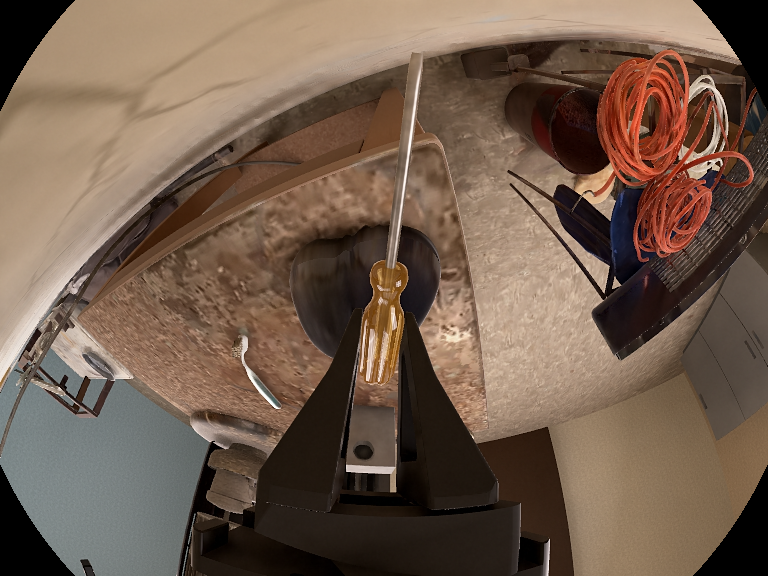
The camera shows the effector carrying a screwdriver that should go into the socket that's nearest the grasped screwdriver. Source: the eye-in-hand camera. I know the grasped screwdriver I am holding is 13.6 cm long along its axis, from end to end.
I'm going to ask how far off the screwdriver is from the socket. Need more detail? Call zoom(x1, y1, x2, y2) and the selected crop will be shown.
zoom(250, 230, 520, 500)
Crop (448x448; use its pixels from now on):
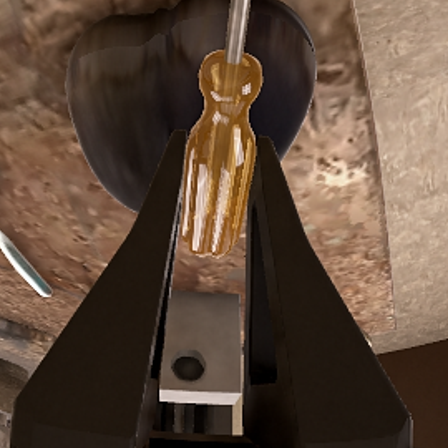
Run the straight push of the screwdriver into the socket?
Not yet. Swing the screwdriver's rear end 4° towards the camera, pivoting on its leading end. Shift the screwdriver 2 mm away from the camera. Then slide it straight in.
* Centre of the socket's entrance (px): (188, 364)
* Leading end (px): (209, 241)
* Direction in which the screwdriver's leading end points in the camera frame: [-0.09, 0.79, 0.61]
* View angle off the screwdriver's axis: 35°
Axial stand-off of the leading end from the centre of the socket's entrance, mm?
Can't tell exactly from this far: roughly 127 to 156 mm. A closer look would settle it.
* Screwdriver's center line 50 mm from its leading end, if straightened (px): (227, 127)
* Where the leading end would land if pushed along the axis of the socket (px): (188, 367)
